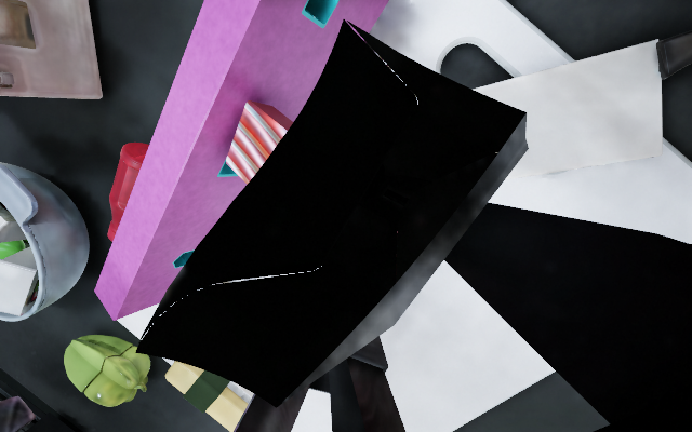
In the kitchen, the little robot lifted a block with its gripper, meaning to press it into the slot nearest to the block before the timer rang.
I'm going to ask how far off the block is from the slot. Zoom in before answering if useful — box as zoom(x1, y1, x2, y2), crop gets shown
zoom(130, 20, 320, 210)
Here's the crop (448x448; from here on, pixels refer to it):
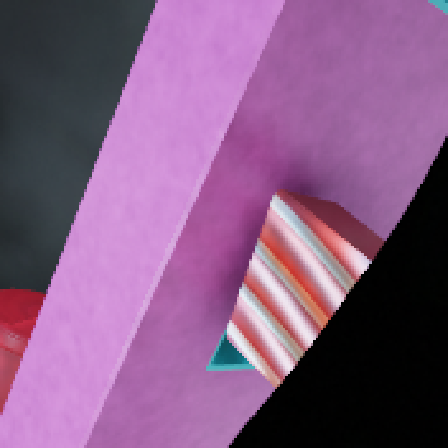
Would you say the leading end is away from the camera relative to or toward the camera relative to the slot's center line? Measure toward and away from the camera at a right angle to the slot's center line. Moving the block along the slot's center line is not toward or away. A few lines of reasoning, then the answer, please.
Leading end at x=277, y=268, slot at x=270, y=304
Gap along the axis ≈ 2.5 mm
Pushed straight in, it lands at x=267, y=257
Its miss has a component of 35.9 px toward the camera
Scale that way ≈ 4.02 px/mm
Offset = 35.9 / 4.02 = 8.9 mm
So: Toward
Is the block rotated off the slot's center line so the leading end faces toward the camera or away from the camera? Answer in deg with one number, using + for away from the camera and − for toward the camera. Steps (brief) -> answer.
If it were straight, the block would be seen about 53° from end-on
It's seen about 45° from end-on
Its tail end leans 53 - 45 = 8° toward the camera, so its leading end points away from the camera
So: 8
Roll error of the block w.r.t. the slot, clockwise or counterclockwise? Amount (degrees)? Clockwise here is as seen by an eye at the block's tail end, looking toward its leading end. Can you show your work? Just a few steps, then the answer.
Across its leading end, its midline runs from x=251, y=338 to x=305, y=192
Matched to the slot, that would run from x=249, y=338 to x=307, y=192
So it's rolled about 2° counterclockwise
So: Counterclockwise, 2°
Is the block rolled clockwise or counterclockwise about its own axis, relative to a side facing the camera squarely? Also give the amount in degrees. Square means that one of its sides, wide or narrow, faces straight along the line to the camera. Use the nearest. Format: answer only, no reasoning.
Counterclockwise, 27°
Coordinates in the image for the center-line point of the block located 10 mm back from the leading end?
x=316, y=302
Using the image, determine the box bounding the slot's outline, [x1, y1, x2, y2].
[210, 234, 330, 365]
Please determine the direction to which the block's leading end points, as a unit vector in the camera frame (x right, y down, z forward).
[-0.69, -0.60, 0.40]
